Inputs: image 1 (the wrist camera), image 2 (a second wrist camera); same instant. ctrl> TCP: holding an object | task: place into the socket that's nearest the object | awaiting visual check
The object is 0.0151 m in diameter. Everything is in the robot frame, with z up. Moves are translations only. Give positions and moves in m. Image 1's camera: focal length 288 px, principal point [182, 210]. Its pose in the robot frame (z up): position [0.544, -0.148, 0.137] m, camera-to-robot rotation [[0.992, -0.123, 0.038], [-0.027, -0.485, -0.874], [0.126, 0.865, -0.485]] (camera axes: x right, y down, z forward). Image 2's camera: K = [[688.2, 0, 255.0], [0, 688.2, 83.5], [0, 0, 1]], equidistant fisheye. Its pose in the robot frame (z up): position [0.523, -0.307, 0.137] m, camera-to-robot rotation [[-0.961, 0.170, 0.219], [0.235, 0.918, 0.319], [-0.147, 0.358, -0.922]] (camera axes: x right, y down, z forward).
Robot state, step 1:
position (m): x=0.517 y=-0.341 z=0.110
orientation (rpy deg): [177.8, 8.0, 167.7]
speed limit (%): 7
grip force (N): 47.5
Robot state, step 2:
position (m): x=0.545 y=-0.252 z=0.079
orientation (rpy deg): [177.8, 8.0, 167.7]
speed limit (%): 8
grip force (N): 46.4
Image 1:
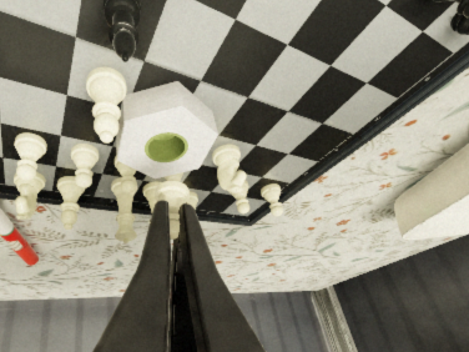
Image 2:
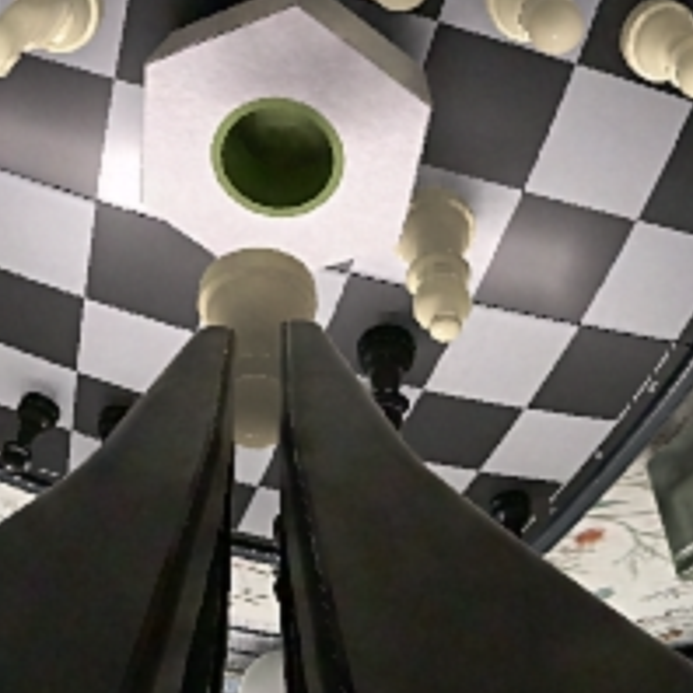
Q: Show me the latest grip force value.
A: 46.4 N

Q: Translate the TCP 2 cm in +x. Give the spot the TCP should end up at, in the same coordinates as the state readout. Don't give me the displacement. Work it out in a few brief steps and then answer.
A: Now at x=0.545 y=-0.252 z=0.079
Move by x=0.020 y=0.000 z=0.000
x: 0.545 + 0.020 = 0.565
y: -0.252 + 0.000 = -0.252
z: 0.079 + 0.000 = 0.079
Answer: x=0.565 y=-0.252 z=0.079

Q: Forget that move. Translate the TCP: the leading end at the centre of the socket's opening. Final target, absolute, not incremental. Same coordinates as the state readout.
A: x=0.545 y=-0.256 z=0.050

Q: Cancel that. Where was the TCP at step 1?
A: x=0.517 y=-0.341 z=0.110
